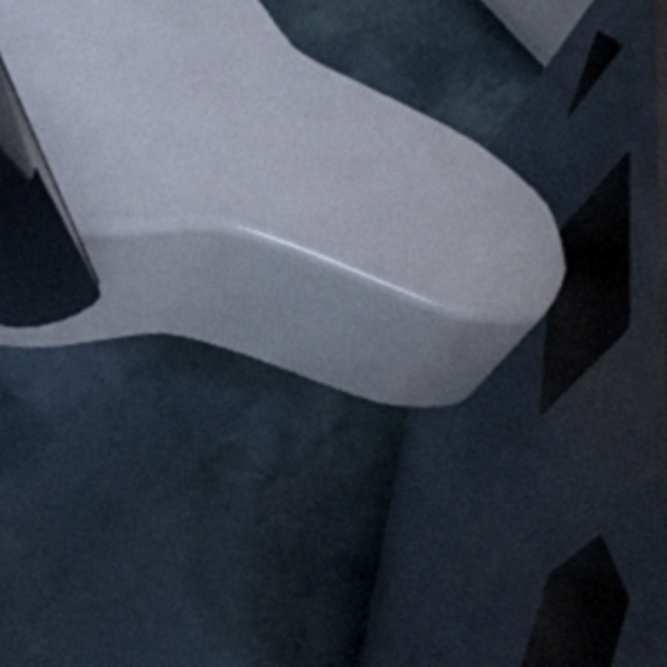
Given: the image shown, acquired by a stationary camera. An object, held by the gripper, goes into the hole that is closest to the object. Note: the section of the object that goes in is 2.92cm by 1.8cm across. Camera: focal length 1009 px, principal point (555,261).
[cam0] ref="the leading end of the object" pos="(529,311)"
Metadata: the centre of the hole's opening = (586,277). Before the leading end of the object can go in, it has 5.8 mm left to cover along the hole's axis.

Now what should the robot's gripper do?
Move the object 7 mm up in the image and 2 mm away from the camera. Then push it straight in.
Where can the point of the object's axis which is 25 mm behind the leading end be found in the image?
(340,224)
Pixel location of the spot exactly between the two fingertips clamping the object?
(3,74)
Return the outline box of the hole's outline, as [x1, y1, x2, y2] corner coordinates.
[538, 147, 630, 417]
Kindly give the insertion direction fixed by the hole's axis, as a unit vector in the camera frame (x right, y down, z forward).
[0.86, 0.39, 0.33]
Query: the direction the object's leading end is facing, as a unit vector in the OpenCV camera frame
[0.85, 0.41, 0.34]
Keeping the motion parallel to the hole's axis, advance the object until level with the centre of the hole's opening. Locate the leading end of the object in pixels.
(570,328)
